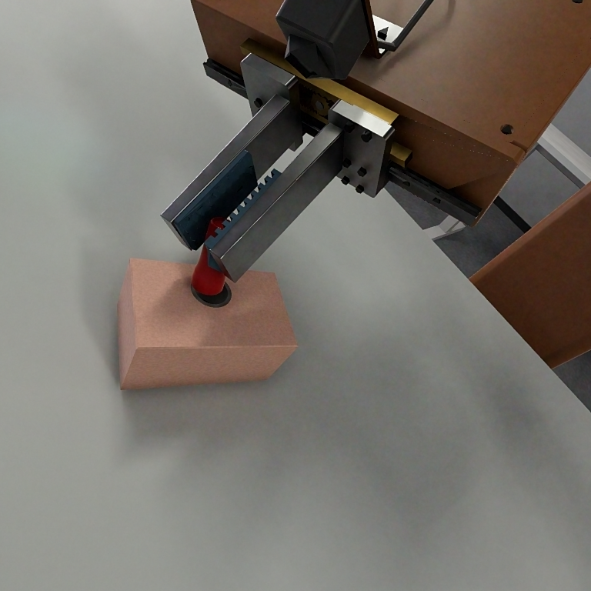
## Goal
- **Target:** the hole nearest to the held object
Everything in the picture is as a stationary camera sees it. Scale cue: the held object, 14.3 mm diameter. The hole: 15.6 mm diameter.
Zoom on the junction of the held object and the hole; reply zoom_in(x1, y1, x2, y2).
zoom_in(150, 210, 270, 330)
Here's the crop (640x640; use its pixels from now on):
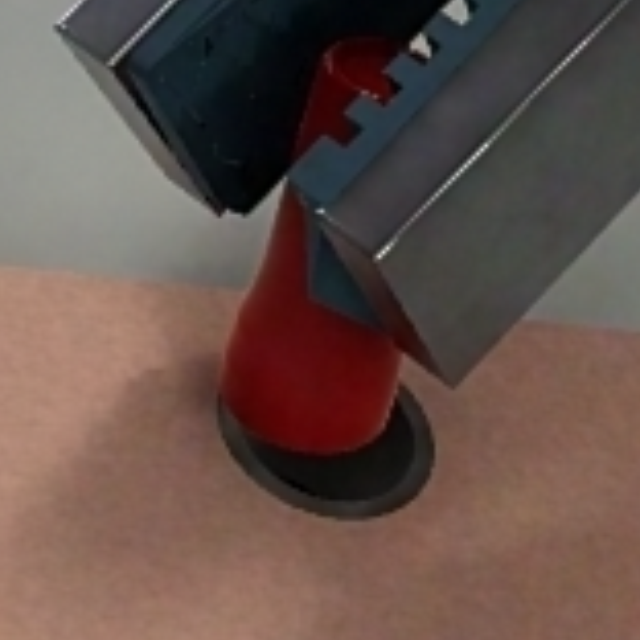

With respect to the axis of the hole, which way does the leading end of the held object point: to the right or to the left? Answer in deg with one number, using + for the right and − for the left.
10

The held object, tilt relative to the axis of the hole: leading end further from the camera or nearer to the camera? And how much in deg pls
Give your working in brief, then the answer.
If it were straight, the held object would be seen about 43° from end-on
It's seen about 51° from end-on
Its rear end leans 51 - 43 = 8° further from the camera, so its leading end points nearer to the camera
Answer: nearer, 8 deg
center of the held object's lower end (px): [304, 398]
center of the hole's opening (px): [328, 427]
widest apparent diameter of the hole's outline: 186 px
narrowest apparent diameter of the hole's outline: 135 px
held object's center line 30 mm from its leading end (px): [382, 97]
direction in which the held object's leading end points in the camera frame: [-0.33, 0.74, 0.58]
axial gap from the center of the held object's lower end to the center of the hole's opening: 2.7 mm
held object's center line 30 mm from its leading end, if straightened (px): [430, 155]
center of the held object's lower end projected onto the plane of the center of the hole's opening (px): [294, 417]
